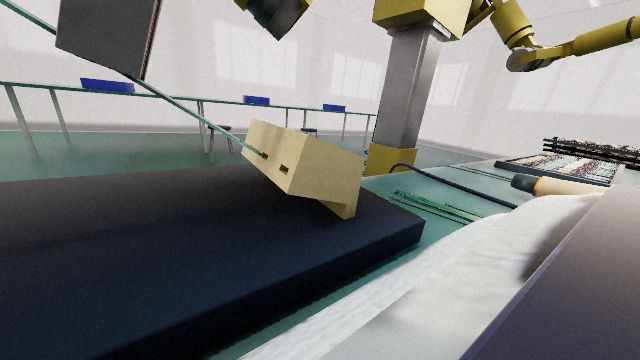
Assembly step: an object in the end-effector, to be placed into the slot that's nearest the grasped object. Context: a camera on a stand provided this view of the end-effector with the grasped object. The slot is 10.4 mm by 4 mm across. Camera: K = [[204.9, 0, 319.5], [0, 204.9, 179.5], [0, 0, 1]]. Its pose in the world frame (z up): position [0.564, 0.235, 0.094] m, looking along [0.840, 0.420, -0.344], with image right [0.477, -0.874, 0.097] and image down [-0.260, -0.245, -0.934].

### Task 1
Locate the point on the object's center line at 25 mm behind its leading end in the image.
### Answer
(225, 133)

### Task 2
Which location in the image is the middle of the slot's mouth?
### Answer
(264, 156)

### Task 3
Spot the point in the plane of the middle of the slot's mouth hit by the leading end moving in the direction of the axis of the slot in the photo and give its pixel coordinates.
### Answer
(264, 154)

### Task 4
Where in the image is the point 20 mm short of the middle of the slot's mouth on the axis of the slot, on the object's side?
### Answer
(234, 148)

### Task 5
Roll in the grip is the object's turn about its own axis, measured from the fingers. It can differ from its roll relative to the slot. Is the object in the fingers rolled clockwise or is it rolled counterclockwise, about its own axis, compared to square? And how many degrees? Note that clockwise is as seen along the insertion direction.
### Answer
Hard to tell from this view: probably between 13° clockwise and 27° counterclockwise. I'd look again from closer, or from another side.

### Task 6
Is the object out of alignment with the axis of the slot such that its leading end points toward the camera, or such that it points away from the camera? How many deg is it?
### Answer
away, 1°

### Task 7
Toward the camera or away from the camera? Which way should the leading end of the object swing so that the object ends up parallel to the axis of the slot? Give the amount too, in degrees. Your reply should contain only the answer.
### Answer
toward, 1°

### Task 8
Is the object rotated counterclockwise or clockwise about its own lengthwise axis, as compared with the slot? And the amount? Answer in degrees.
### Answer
Can't tell exactly from this view: somewhere between 32° clockwise and 8° counterclockwise. A closer look or another angle would help.

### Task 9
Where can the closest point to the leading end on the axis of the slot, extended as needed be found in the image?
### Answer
(260, 155)

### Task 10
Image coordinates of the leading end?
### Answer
(260, 153)

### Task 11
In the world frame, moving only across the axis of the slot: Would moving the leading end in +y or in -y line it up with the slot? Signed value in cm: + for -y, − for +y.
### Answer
0.13

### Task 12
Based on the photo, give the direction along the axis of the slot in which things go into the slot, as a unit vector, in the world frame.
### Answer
[0.84, -0.45, -0.31]

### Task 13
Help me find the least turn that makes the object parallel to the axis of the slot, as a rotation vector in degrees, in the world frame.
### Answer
[-7, -13, 1]
